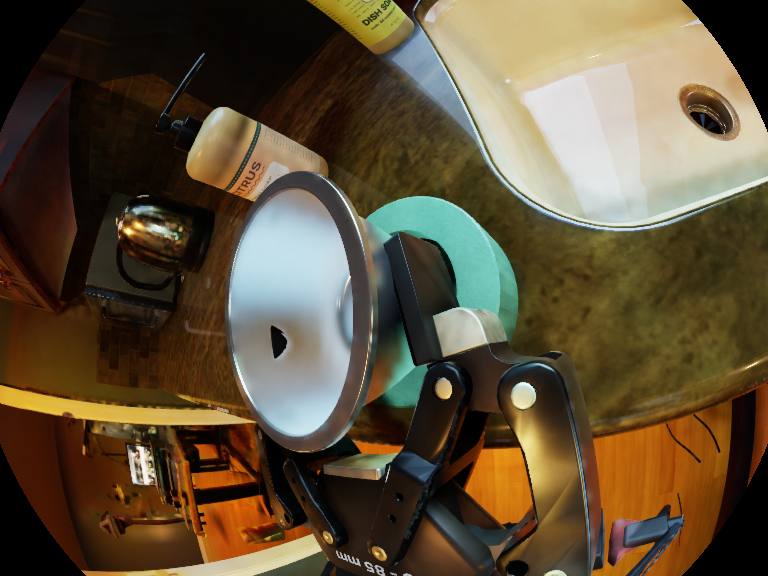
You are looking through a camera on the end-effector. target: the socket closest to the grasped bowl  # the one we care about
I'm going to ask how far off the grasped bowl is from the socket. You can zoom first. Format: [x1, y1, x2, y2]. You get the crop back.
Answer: [210, 180, 520, 490]
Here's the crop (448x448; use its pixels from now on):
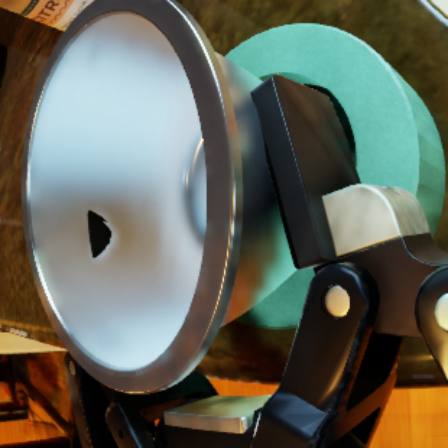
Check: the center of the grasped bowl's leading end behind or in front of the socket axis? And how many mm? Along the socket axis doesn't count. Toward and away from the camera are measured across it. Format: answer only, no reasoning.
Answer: 1 mm in front
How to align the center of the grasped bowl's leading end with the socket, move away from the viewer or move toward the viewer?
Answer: away
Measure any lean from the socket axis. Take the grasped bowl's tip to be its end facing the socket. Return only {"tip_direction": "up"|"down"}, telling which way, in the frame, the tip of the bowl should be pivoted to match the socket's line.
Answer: {"tip_direction": "down"}
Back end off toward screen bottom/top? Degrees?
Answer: Toward screen bottom, 8°
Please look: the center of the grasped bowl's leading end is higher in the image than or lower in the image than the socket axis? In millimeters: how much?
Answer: 7 mm lower
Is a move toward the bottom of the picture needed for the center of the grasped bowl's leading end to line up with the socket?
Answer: no
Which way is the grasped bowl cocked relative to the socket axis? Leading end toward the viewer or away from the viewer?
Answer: away
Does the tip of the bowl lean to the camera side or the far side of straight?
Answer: It leans to the far side, by 2°.
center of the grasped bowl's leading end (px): (250, 189)
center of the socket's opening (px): (263, 169)
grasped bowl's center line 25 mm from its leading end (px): (191, 190)
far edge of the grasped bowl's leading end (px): (190, 173)
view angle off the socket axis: 39°
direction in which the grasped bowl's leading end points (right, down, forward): [0.64, 0.05, 0.77]
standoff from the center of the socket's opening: 6 mm
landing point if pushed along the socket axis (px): (262, 191)
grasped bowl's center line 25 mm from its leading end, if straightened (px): (192, 177)
